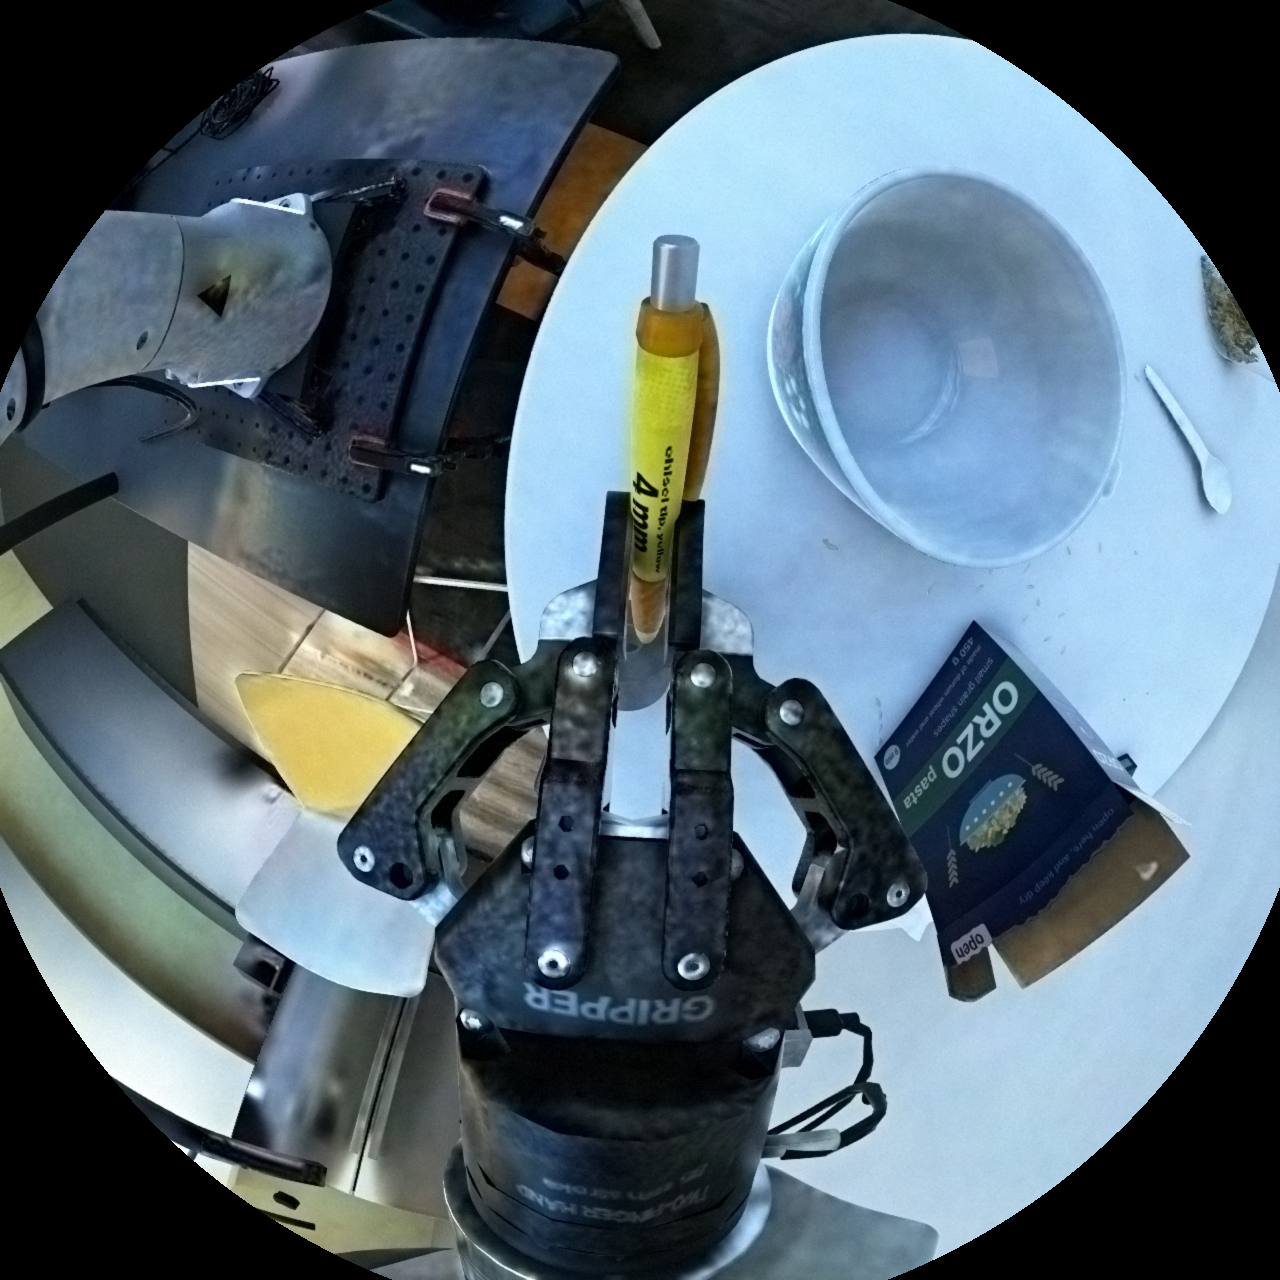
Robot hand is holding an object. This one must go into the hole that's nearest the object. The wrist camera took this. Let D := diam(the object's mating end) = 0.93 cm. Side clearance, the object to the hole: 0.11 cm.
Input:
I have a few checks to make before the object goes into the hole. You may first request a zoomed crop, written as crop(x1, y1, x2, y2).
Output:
crop(590, 570, 700, 680)
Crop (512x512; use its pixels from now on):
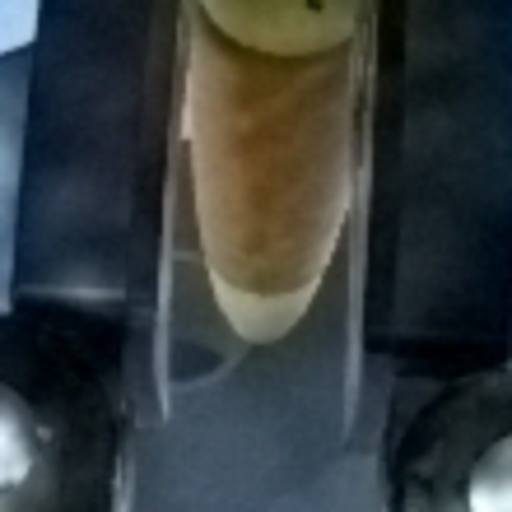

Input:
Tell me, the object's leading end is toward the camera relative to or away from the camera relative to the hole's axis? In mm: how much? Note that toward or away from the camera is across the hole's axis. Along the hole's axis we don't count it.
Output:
Toward, 0.4 mm

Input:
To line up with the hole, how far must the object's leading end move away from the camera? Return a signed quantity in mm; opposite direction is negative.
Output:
+0.4

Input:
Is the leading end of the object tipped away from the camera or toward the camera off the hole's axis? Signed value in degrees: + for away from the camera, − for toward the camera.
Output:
+8

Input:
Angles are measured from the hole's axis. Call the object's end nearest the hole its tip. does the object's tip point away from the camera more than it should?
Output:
yes

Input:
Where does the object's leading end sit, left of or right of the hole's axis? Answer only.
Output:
Right

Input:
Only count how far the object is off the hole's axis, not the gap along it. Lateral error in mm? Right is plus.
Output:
7.2 mm

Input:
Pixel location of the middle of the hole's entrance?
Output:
(172, 319)

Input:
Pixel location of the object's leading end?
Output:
(261, 315)

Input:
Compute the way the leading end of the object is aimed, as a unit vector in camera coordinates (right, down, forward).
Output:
[-0.02, 0.40, 0.92]

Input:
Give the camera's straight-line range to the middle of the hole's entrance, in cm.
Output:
17.8 cm

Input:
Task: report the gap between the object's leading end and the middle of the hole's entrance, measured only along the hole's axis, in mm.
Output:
1.4 mm

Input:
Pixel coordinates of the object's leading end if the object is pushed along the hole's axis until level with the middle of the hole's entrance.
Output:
(260, 324)
